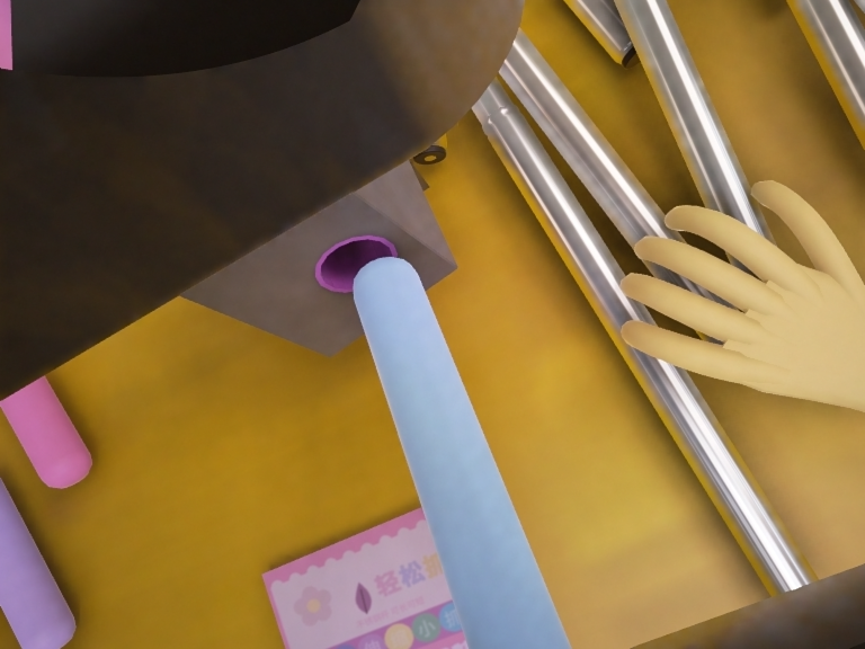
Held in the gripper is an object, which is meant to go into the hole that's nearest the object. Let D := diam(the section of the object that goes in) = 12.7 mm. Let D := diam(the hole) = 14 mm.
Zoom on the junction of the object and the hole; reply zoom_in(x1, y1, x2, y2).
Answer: zoom_in(160, 120, 560, 520)
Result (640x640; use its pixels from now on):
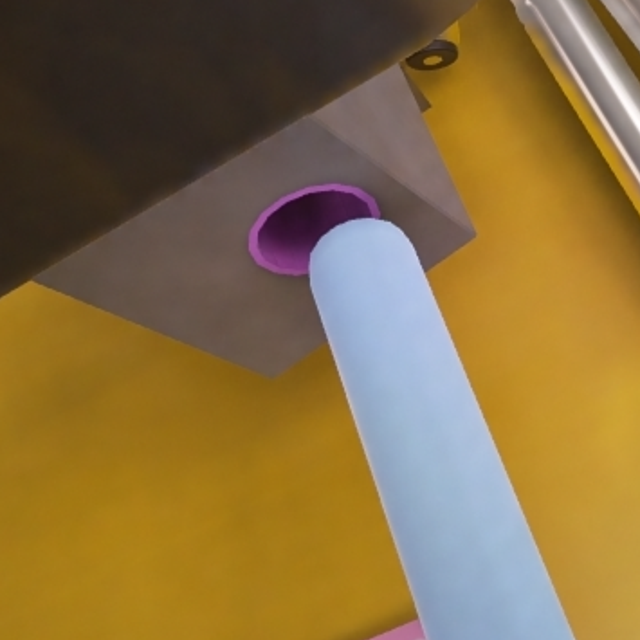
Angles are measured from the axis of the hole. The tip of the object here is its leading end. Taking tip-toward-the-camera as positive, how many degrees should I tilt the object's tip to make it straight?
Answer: 3.7 degrees
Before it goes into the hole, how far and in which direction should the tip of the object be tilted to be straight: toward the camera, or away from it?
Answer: 3.7° toward the camera
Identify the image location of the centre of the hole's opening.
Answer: [315, 231]
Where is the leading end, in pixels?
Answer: [356, 249]
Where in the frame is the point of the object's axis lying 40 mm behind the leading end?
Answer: [466, 548]
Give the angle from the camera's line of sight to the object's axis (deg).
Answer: 50.4°
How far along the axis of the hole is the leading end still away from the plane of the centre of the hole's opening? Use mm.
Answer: 4.3 mm
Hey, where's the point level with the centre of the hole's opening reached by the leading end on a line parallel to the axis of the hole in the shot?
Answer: [345, 222]
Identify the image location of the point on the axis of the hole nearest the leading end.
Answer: [325, 258]
